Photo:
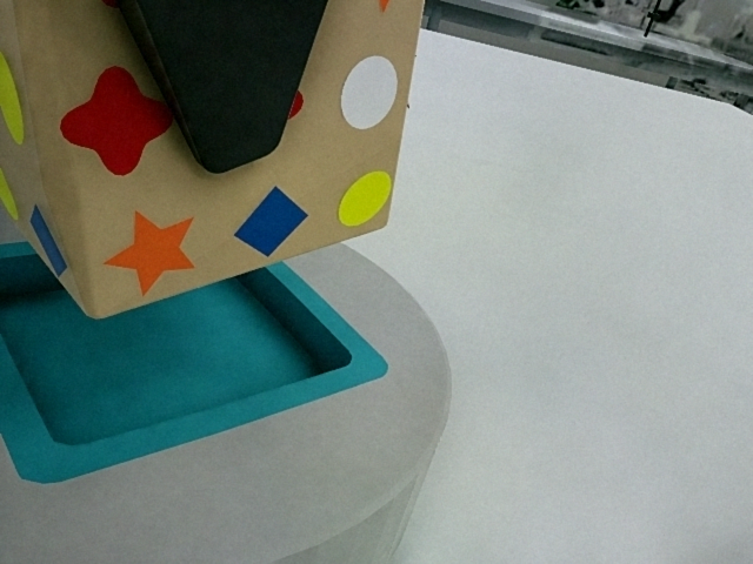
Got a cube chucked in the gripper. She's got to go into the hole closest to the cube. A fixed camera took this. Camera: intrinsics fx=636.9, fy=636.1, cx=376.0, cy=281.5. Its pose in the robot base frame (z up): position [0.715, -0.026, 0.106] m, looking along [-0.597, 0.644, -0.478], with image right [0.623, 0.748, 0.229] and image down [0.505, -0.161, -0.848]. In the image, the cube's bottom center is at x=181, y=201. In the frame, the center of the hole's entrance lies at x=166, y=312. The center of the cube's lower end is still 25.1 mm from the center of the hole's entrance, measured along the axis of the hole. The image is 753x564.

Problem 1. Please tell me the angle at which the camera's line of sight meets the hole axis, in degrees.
55.7 degrees
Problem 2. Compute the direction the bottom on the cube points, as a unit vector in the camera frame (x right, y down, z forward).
[-0.13, 0.83, 0.55]
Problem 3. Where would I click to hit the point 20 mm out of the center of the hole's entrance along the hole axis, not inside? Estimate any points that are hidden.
x=174, y=225
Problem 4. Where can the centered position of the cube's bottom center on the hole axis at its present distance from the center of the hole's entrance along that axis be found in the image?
x=176, y=201
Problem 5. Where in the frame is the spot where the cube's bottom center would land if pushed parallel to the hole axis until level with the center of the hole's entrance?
x=171, y=311
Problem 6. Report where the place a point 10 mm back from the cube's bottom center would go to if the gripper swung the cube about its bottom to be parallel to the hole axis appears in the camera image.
x=186, y=150
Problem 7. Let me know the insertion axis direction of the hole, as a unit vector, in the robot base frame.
[0.00, 0.00, -1.00]
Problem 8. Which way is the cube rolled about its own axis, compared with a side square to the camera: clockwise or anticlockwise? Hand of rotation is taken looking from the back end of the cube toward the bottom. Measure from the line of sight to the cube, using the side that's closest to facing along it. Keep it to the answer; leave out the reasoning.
anticlockwise
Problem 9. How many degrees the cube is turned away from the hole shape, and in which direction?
2.8° counterclockwise
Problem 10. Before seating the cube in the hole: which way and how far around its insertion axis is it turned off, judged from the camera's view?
counterclockwise 2.8°
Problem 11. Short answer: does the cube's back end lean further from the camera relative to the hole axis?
no
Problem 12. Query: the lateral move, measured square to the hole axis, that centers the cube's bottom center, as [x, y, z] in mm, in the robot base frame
[-0.2, -0.9, 0.0]
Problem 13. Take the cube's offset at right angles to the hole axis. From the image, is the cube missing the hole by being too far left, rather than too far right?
No
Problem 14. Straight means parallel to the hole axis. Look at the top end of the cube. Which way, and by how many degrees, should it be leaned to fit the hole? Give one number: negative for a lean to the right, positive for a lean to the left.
-6.5°
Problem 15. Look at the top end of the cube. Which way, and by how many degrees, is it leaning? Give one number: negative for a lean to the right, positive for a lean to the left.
+6.5°
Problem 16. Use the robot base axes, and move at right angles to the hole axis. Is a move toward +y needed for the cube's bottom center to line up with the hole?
no
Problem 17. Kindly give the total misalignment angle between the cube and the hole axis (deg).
7.0 degrees
